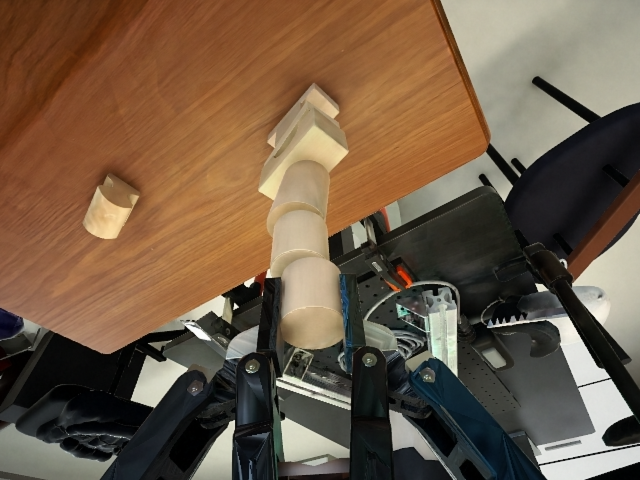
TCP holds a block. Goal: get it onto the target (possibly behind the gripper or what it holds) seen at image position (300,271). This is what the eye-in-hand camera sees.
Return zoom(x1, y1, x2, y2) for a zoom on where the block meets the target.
zoom(240, 210, 400, 370)
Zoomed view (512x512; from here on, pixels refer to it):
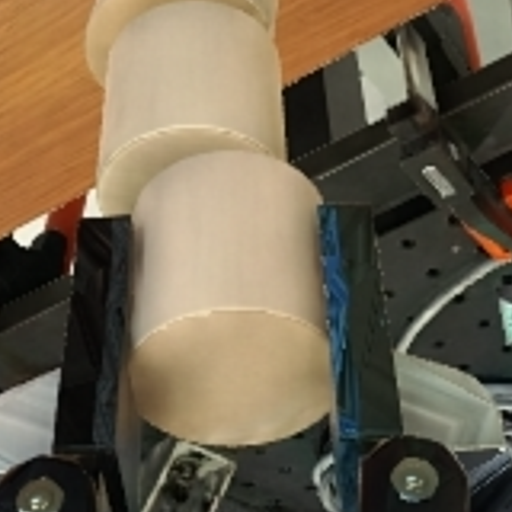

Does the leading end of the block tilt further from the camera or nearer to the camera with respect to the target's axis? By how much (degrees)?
3° further

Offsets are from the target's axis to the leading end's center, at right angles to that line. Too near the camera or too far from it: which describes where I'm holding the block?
Too far from it.

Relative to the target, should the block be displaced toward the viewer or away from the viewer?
Toward the viewer

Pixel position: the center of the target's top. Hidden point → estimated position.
[193, 197]

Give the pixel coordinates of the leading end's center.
[229, 220]

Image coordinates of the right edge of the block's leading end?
[325, 219]

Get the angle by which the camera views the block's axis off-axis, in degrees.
45

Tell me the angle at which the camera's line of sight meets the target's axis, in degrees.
47

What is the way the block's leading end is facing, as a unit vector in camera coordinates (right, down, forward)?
[-0.03, -0.63, 0.78]

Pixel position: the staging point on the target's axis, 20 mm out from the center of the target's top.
[192, 307]

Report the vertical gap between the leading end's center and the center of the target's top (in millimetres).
1

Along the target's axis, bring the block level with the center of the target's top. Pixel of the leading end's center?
[229, 212]
